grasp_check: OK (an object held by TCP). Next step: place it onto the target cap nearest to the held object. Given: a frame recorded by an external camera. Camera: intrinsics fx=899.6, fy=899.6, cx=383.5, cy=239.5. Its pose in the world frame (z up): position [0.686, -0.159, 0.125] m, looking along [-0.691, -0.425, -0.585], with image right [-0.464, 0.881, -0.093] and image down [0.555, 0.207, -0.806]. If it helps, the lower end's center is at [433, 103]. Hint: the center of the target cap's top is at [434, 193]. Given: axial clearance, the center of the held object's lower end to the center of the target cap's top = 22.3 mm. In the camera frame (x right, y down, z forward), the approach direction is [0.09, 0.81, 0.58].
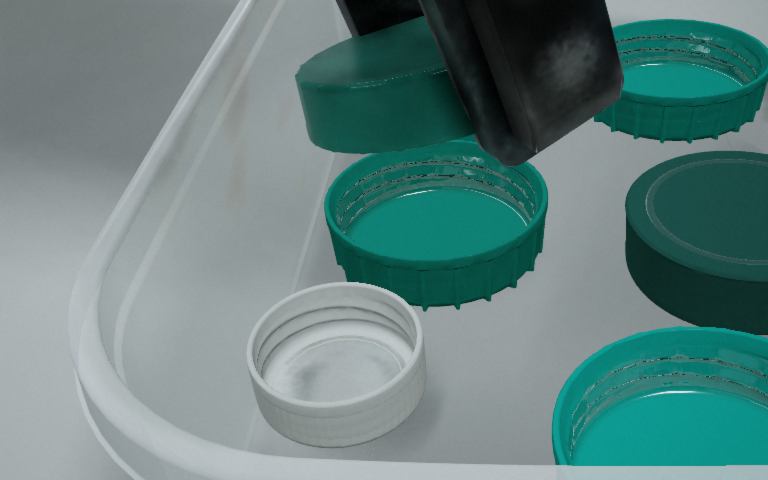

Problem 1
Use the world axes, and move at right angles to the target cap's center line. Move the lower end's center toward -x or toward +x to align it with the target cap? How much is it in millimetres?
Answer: -x, 6.5 mm

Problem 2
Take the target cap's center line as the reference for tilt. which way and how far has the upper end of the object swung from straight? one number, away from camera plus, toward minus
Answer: +11°

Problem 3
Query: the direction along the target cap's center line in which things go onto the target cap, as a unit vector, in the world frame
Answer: [0.00, 0.00, -1.00]

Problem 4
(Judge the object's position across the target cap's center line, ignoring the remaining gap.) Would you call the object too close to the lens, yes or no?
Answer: Yes

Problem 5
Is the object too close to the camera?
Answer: Yes.

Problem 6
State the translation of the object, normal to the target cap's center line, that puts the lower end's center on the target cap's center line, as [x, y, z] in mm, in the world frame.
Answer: [-6.5, -4.2, 0.0]
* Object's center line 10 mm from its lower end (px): [419, 43]
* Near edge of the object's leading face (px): [432, 146]
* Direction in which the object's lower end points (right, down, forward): [0.23, 0.88, 0.40]
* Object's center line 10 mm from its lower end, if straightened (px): [429, 46]
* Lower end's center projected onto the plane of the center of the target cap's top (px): [440, 216]
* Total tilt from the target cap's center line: 14°
